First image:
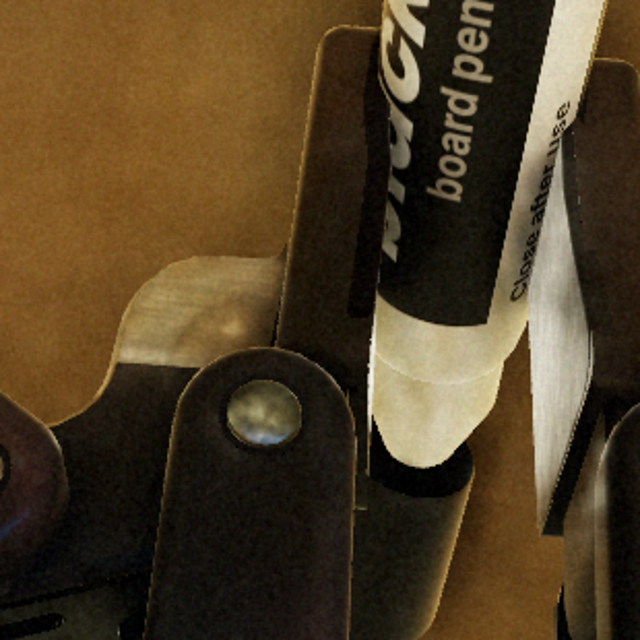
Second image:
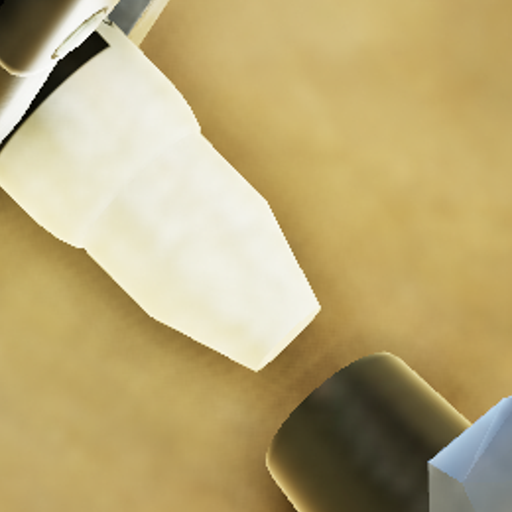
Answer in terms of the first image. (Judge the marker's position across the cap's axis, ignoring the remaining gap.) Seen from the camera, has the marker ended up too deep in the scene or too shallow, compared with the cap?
Too shallow
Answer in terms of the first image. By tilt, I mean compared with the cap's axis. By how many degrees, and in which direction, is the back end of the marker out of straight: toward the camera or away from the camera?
13.5°, toward the camera
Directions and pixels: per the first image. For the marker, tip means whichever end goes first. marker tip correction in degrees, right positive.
-6.1
